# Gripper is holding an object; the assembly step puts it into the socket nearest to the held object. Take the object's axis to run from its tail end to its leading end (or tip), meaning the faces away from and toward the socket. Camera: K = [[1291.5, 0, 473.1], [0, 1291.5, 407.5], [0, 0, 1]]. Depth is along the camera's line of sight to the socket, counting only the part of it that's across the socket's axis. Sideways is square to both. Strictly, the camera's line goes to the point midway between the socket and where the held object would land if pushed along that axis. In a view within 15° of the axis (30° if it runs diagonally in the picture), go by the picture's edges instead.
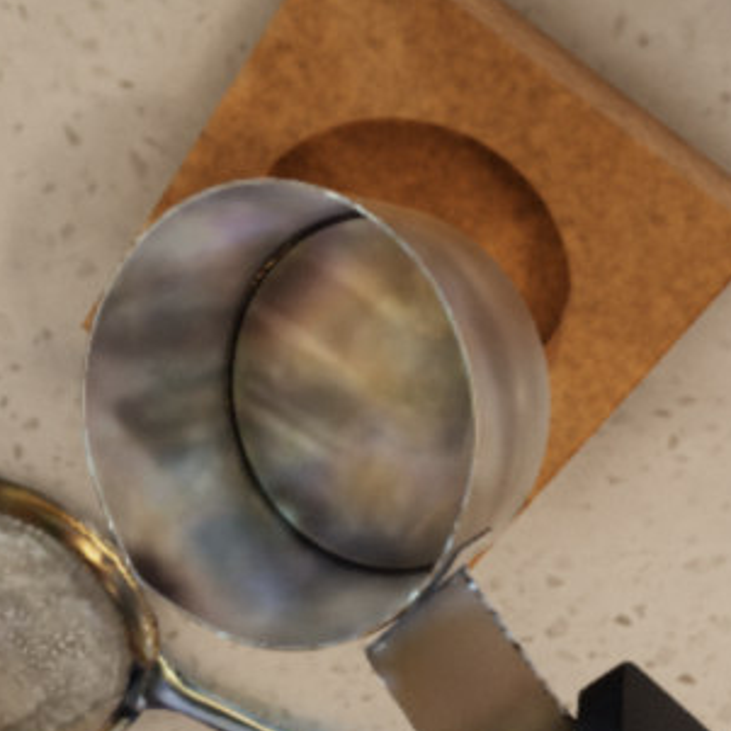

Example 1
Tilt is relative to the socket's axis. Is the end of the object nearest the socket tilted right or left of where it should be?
right
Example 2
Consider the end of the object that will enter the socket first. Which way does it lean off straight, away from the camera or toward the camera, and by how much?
Away from the camera, 10.6°
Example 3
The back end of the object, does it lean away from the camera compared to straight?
No
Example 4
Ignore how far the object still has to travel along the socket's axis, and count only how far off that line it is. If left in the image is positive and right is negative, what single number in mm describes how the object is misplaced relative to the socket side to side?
-3.1 mm
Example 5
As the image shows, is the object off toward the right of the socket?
Yes
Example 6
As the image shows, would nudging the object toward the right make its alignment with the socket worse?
Yes
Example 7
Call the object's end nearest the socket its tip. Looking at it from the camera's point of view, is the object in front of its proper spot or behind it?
front
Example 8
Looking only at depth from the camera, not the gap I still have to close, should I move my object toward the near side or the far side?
Toward the far side.
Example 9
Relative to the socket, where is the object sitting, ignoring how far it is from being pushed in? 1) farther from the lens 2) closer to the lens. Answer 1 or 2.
2
